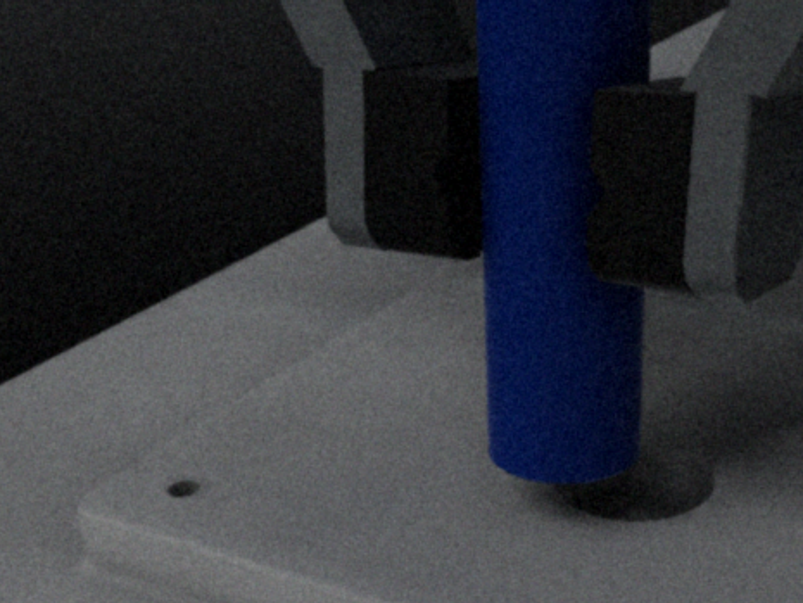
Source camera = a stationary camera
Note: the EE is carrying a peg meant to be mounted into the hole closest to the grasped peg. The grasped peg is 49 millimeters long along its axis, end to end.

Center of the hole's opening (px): x=635, y=479
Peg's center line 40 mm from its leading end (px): x=563, y=65
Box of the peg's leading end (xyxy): [488, 423, 639, 486]
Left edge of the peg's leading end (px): x=488, y=453
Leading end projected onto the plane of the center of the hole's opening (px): x=565, y=499
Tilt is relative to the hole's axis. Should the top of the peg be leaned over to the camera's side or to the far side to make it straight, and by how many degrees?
To the camera's side, 3.6 degrees.
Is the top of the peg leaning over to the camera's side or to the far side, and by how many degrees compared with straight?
To the far side, 3.6 degrees.
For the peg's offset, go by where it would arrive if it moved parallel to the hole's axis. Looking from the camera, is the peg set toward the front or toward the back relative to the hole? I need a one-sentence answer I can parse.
It is set toward the front.
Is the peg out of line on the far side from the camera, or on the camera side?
On the camera side, 4 mm.
